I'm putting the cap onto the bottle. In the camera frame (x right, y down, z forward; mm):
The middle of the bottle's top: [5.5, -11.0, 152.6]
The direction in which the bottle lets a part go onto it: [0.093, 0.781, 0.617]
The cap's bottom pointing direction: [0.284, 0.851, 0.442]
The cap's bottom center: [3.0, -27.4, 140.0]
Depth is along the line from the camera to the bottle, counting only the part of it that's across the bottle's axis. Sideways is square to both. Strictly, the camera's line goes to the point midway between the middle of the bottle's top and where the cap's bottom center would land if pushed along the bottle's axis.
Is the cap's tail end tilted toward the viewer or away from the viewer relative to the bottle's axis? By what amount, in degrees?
Away, 11 degrees
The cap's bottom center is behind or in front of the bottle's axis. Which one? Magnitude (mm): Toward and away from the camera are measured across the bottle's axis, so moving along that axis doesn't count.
0 mm
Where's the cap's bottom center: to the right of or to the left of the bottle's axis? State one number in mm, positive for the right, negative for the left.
-1
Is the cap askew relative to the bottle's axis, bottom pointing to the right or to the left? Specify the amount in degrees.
Right, 11 degrees
